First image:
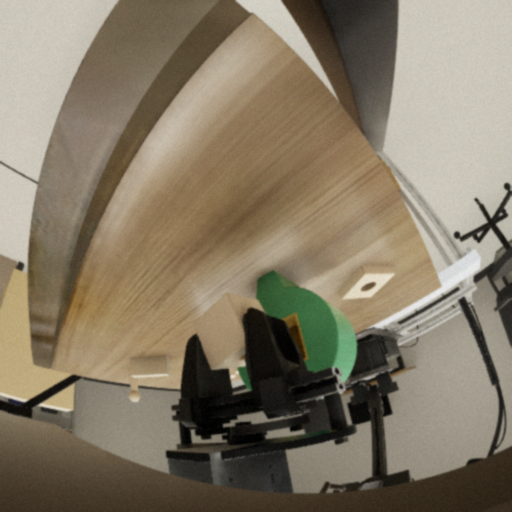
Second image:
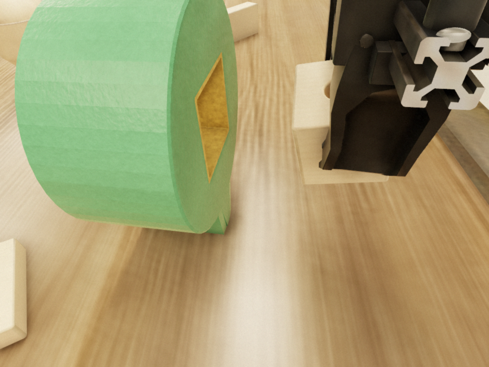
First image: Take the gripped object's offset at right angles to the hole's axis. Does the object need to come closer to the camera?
Yes.
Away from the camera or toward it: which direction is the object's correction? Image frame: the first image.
Toward the camera.
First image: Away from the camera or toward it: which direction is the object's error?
Away from the camera.
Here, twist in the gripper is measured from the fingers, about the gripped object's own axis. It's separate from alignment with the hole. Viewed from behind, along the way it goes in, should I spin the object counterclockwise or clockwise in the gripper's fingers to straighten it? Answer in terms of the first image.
clockwise
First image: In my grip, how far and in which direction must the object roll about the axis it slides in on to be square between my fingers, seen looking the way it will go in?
14° clockwise
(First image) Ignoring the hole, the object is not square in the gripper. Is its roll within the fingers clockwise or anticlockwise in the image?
Anticlockwise
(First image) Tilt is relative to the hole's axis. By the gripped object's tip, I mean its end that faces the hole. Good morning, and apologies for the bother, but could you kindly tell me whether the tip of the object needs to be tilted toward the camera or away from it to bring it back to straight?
Toward
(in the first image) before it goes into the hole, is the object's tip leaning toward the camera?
no
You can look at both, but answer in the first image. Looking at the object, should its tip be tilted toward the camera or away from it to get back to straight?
toward
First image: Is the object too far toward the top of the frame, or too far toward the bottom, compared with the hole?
Too far toward the top
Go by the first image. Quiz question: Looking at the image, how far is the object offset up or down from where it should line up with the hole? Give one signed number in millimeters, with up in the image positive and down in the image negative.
+1.7 mm
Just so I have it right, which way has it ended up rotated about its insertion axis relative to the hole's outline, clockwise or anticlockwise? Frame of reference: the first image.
Anticlockwise
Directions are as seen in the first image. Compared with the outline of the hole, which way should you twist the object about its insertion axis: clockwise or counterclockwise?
Twist it clockwise.
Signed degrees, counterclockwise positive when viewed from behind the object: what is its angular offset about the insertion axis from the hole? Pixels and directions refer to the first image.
+13
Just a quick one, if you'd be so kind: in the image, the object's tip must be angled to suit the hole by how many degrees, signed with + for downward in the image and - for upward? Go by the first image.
+8°
